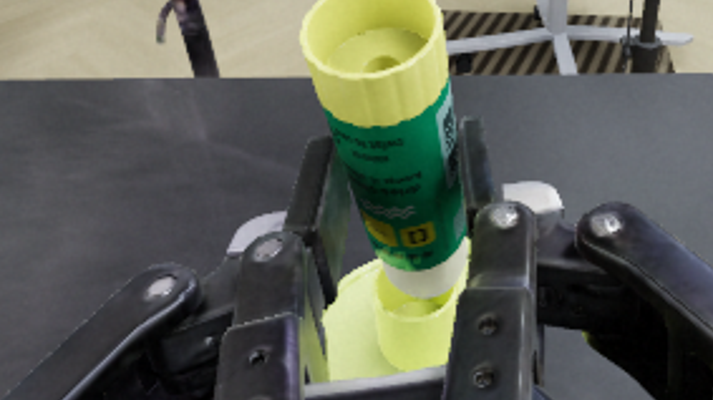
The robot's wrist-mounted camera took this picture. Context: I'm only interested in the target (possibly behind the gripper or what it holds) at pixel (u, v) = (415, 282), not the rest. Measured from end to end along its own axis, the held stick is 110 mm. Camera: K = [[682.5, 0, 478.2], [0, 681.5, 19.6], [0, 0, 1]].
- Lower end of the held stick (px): [426, 261]
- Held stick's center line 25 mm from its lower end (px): [417, 223]
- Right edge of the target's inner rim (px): [455, 277]
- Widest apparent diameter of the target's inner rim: 81 px
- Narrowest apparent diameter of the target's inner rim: 65 px
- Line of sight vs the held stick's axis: 26°
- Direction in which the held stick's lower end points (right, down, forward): [0.05, 0.71, 0.71]
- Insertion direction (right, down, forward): [0.01, 0.86, 0.51]
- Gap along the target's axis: 20 mm
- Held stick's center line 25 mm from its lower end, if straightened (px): [422, 205]
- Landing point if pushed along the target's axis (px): [429, 301]
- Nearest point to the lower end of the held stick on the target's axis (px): [412, 242]

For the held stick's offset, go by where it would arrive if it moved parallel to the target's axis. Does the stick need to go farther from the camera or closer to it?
Farther from the camera, by 8 mm.

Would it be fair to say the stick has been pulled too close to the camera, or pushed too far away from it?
pulled

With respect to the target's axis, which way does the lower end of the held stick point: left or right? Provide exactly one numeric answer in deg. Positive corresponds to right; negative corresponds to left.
+4

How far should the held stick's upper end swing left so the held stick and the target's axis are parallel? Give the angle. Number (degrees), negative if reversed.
-4

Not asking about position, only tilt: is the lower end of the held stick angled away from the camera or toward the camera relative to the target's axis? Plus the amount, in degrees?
14° away

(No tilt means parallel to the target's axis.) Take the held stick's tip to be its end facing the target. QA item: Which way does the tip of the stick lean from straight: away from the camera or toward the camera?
The tip leans 14° away from the camera.
